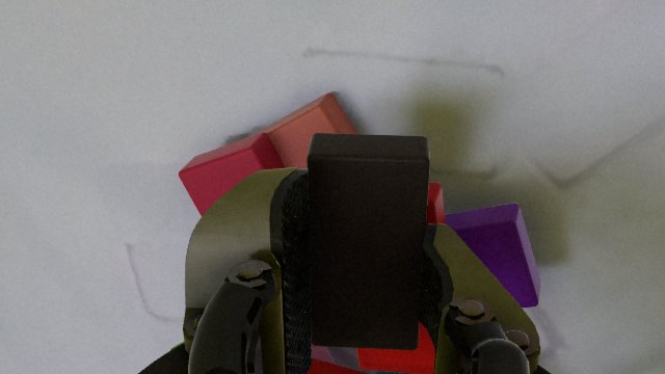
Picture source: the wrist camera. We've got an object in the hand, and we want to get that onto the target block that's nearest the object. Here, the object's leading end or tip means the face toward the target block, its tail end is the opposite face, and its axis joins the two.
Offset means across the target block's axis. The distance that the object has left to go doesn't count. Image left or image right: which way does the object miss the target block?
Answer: Image left
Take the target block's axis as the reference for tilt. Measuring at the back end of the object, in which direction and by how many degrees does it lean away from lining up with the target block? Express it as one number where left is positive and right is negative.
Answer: -12.4°
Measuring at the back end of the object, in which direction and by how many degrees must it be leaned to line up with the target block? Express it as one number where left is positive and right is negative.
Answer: +12.4°
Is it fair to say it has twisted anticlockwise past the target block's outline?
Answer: No
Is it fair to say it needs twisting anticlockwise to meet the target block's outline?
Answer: Yes
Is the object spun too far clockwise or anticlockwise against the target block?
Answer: clockwise
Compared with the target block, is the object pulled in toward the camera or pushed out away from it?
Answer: Pulled in
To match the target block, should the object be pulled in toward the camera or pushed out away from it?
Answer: Pushed out
